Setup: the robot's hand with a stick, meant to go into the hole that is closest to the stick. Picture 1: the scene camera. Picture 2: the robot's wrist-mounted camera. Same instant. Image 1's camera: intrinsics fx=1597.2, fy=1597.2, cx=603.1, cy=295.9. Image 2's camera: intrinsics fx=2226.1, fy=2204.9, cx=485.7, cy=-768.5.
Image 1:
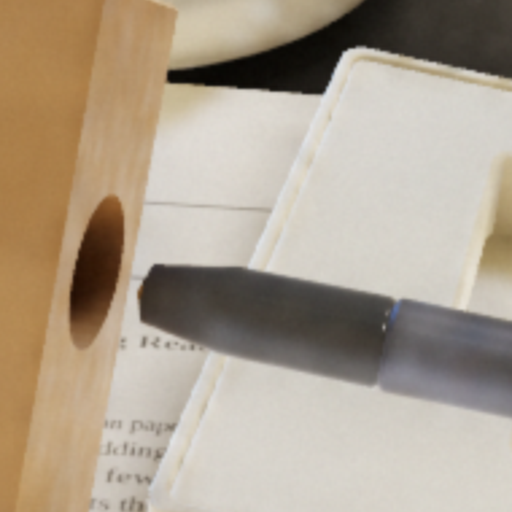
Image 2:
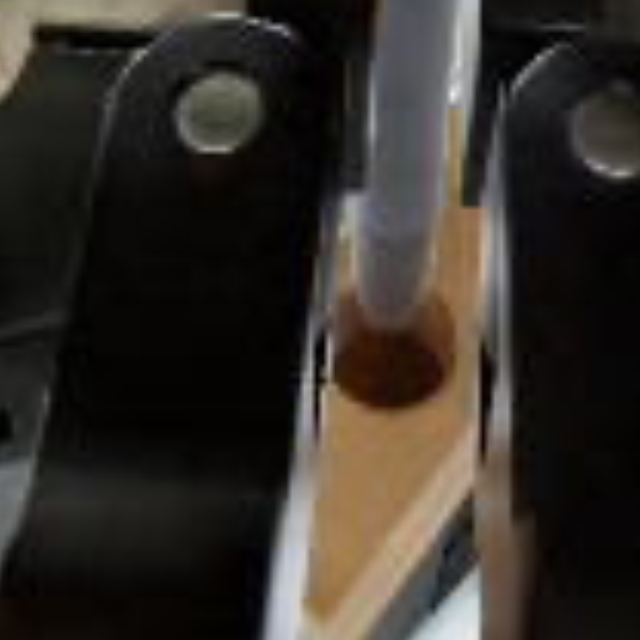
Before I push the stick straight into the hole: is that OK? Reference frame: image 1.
Yes. It's lined up and straight, so slide it straight in.
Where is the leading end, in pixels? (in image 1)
(137, 291)
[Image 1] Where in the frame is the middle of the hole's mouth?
(97, 272)
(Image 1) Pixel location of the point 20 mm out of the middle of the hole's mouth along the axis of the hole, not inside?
(333, 319)
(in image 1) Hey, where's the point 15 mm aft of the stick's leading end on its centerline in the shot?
(312, 328)
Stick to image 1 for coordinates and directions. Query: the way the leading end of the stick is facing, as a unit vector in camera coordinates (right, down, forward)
[-0.98, -0.21, -0.05]
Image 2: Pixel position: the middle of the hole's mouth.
(390, 341)
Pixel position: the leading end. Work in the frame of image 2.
(389, 310)
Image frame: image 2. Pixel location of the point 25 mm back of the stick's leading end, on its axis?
(398, 180)
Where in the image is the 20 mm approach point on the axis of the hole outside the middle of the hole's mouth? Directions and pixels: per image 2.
(399, 245)
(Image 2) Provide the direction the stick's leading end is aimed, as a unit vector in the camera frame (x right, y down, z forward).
[-0.06, 0.78, 0.62]
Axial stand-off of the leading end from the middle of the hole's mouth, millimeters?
3.2 mm
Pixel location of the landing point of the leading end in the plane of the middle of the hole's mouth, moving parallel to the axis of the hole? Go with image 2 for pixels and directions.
(387, 325)
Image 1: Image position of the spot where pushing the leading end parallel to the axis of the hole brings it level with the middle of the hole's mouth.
(99, 283)
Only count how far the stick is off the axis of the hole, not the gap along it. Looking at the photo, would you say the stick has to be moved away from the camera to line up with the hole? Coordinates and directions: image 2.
No
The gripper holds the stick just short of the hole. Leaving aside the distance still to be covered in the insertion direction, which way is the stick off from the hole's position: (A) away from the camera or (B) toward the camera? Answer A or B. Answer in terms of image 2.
A
